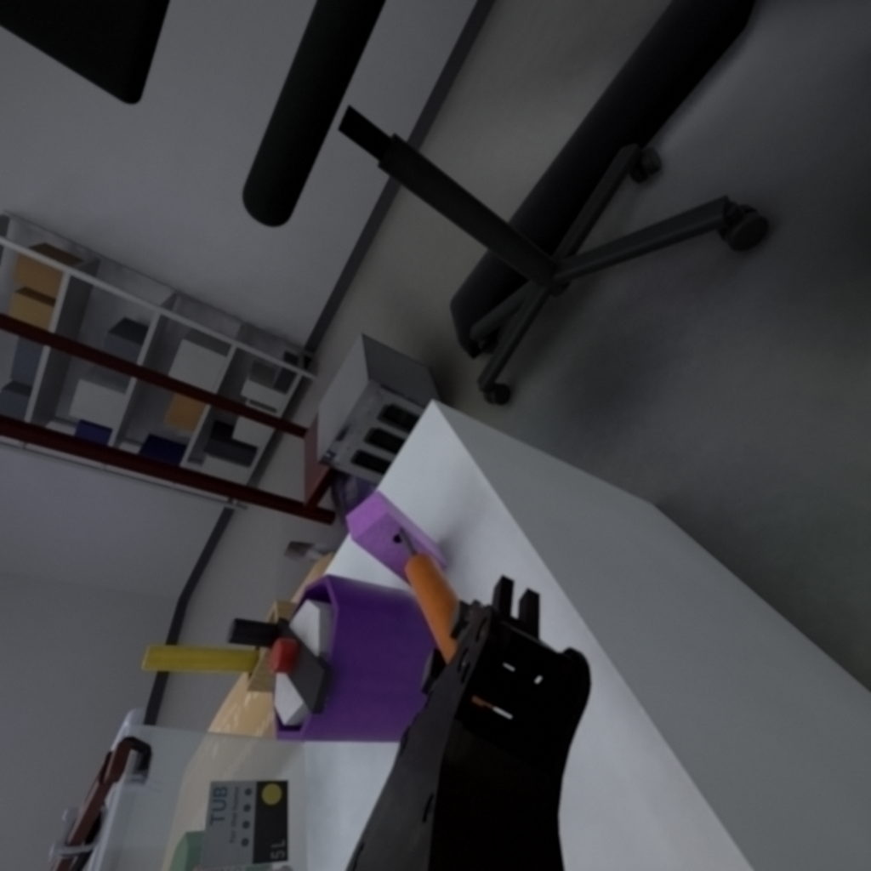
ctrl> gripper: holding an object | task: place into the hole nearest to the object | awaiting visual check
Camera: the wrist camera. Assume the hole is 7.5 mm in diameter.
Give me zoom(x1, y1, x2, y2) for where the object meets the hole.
zoom(340, 500, 440, 600)
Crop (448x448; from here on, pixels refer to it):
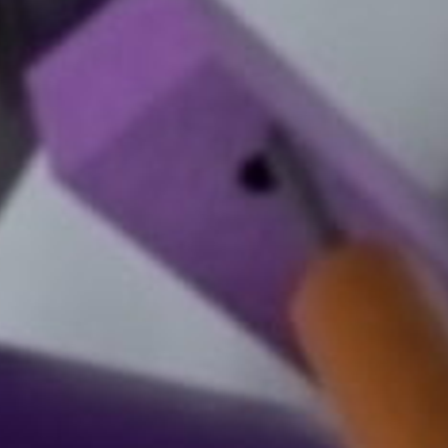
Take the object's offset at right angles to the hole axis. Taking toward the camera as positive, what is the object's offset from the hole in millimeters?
7.8 mm
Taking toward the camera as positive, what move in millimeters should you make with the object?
-7.8 mm
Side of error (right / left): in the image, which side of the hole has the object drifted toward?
Right
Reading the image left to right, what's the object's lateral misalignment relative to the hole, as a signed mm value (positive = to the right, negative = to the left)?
+3.1 mm
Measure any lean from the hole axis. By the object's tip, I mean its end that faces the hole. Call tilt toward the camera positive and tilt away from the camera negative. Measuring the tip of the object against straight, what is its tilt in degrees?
-11°
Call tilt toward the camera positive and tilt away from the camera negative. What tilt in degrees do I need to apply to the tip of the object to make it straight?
+11°
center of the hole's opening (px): (263, 172)
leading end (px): (271, 130)
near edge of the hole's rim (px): (256, 153)
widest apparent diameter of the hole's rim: 54 px
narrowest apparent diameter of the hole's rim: 40 px
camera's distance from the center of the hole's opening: 27.9 cm
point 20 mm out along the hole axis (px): (300, 266)
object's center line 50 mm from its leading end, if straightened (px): (376, 390)
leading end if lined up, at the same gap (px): (266, 179)
